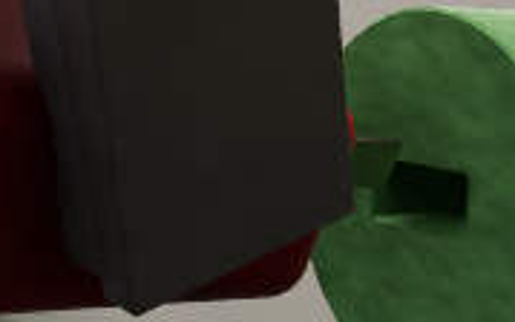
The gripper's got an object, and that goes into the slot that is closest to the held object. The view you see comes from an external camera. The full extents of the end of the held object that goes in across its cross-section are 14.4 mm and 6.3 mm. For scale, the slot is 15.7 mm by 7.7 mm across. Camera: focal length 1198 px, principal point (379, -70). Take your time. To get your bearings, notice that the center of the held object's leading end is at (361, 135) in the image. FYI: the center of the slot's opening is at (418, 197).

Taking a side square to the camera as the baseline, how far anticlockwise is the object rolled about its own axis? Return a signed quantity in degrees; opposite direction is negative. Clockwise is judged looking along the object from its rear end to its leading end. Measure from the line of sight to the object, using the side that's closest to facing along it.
-28
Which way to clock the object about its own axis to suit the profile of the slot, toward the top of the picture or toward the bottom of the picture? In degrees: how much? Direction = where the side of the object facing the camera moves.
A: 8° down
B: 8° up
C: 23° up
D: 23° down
C
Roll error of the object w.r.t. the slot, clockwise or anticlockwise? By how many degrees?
clockwise, 23°
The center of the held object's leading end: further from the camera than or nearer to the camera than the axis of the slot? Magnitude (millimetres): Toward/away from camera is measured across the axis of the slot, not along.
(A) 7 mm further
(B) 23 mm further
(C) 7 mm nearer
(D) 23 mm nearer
A
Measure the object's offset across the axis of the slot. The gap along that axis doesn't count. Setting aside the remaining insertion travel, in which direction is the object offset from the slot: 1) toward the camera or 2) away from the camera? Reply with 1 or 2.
2
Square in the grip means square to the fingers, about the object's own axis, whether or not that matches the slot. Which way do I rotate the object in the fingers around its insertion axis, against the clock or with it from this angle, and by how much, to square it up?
Against the clock, 17°
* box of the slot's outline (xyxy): [371, 155, 468, 242]
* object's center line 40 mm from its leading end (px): (60, 126)
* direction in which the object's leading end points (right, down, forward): [0.73, 0.14, 0.67]
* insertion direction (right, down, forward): [0.73, 0.07, 0.68]
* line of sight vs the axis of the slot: 46°
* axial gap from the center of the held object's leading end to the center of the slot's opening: 2 mm
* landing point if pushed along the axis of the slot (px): (372, 135)
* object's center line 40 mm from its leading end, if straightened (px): (58, 155)
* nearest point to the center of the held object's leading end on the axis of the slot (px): (406, 198)
